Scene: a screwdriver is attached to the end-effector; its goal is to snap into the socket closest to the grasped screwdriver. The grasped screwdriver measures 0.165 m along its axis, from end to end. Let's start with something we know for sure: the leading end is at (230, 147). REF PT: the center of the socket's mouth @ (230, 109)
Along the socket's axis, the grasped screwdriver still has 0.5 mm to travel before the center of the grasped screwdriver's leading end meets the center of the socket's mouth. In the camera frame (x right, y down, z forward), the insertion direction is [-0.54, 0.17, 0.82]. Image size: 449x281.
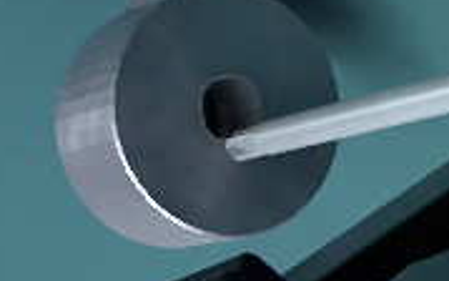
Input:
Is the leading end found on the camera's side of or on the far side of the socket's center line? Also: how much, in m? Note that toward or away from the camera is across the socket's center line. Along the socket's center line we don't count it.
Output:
camera's side, 0.002 m
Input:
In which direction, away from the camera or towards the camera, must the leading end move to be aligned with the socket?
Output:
away
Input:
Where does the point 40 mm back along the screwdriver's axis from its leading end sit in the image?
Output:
(384, 108)
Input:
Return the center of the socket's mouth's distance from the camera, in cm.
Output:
27.9 cm
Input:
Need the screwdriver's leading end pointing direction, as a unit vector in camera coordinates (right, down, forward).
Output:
[-0.53, 0.17, 0.83]
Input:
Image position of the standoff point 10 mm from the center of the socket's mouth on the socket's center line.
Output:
(266, 99)
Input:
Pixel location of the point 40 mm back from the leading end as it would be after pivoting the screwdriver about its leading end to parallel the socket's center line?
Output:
(389, 109)
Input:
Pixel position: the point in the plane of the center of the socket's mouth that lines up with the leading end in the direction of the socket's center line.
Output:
(229, 147)
